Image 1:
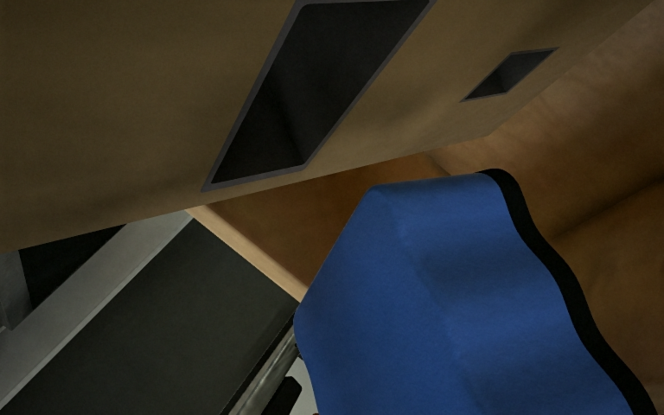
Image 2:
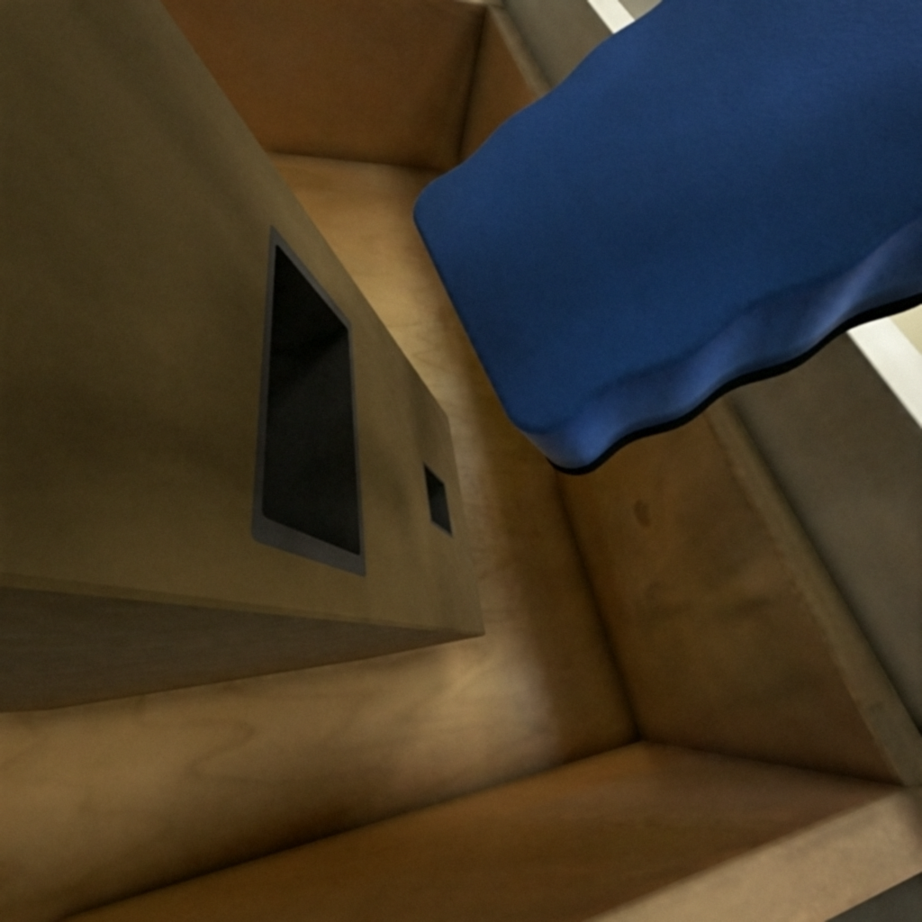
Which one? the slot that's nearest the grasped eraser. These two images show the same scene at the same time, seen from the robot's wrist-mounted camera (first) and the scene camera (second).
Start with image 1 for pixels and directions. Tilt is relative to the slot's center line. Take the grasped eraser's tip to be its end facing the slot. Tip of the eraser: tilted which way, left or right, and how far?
2.9° to the right
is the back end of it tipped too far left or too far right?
left
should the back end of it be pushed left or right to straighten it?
right
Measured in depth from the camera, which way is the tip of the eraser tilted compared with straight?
Away from the camera
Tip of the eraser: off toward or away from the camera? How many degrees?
Away, 13.7°
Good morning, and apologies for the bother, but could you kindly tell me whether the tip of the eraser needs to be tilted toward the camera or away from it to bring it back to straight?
Toward
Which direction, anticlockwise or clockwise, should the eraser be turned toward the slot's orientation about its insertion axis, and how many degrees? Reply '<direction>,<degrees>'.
clockwise,4.5
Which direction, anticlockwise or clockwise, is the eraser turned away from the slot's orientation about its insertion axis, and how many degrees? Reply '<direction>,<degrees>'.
anticlockwise,4.5
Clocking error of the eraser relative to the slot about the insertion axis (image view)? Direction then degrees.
CCW 4.5 deg
